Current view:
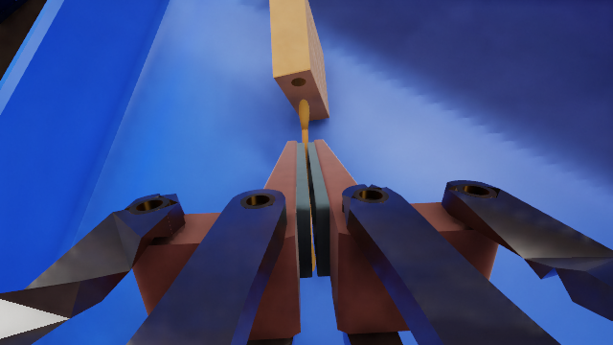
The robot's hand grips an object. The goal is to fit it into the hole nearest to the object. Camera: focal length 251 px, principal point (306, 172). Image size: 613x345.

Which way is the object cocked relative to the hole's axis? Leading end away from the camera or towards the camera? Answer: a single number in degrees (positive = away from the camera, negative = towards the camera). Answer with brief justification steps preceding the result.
If it were straight, the object would be seen about 61° from end-on
It's seen about 76° from end-on
Its rear end leans 76 - 61 = 15° away from the camera, so its leading end points towards the camera
So: -15

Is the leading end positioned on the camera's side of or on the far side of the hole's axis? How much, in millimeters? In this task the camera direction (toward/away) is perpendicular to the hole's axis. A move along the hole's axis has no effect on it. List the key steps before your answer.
Leading end at (303, 99), hole at (298, 82)
Gap along the axis ≈ 3.2 mm
Pushed straight in, it lands at (303, 93)
Its miss has a component of 11.1 px away from the camera
Scale that way ≈ 1.29 px/mm
Offset = 11.1 / 1.29 = 8.6 mm
So: 8.6 mm to the far side

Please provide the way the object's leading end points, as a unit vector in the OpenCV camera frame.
[-0.04, -1.00, -0.04]

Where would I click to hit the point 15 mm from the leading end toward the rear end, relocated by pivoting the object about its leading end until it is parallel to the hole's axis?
(305, 131)
